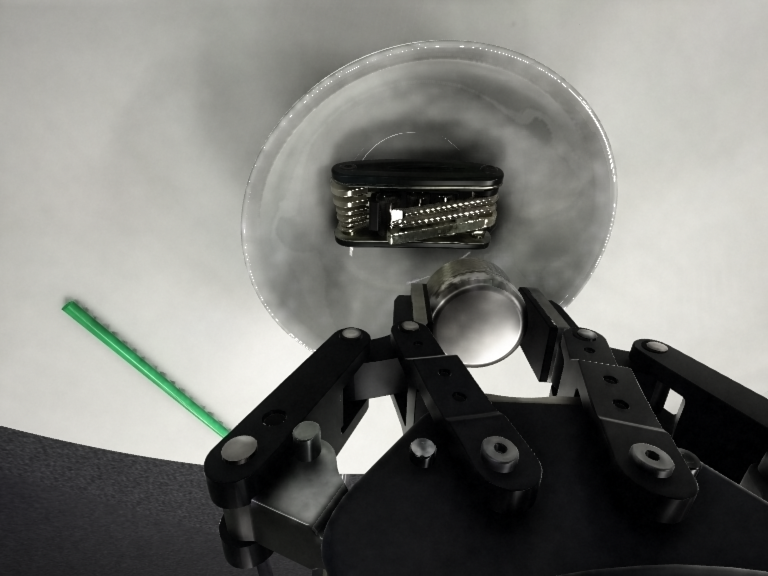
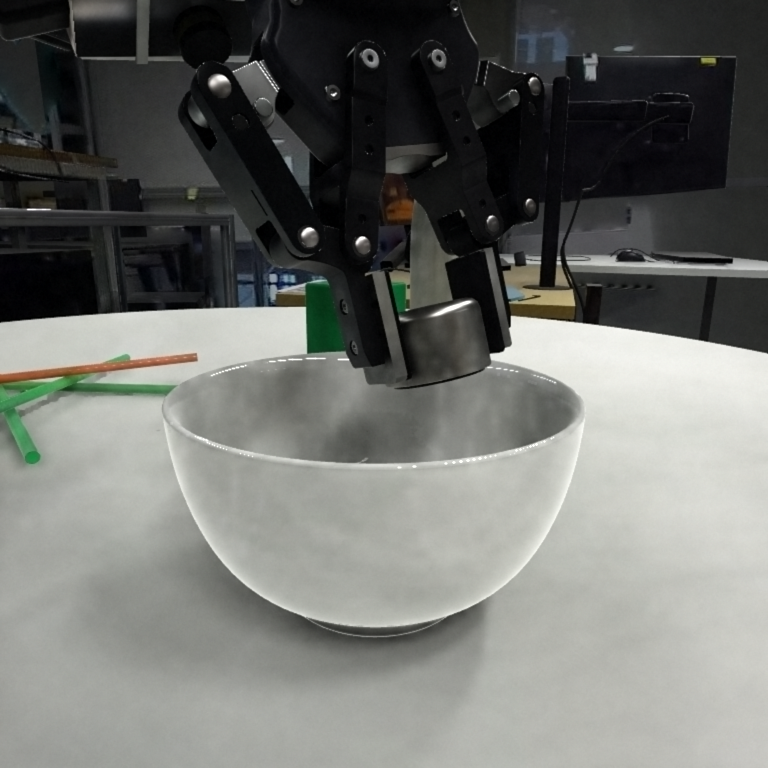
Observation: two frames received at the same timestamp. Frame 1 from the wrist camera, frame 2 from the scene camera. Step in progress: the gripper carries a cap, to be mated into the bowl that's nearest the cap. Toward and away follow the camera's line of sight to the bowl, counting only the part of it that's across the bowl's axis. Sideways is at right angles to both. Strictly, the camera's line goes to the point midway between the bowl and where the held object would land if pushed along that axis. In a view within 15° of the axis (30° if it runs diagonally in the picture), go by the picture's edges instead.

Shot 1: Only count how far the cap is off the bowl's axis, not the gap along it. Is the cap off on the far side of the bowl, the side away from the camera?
Yes
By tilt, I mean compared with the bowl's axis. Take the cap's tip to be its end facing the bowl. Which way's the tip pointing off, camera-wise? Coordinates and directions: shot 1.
Away from the camera.
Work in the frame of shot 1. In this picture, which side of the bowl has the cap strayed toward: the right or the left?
It has strayed toward the right.
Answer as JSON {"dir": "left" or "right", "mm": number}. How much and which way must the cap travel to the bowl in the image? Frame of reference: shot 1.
{"dir": "left", "mm": 8}
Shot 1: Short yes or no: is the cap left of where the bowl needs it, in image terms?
No
